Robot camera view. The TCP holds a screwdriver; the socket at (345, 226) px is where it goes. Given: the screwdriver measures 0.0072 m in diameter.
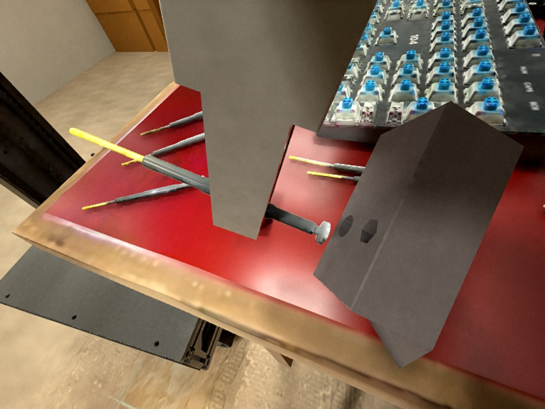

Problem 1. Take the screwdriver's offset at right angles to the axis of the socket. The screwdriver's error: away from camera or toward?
Toward the camera.
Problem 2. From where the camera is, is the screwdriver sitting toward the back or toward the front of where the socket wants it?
front
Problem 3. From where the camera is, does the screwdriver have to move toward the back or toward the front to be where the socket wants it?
back
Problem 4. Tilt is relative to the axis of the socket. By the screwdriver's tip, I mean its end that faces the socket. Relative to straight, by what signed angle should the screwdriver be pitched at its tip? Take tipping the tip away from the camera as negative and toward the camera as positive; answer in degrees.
-3°
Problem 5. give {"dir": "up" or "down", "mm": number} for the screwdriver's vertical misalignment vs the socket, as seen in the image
{"dir": "down", "mm": 5}
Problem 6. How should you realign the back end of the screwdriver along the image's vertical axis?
Tilt it up
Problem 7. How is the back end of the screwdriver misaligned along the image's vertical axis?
Tilted down
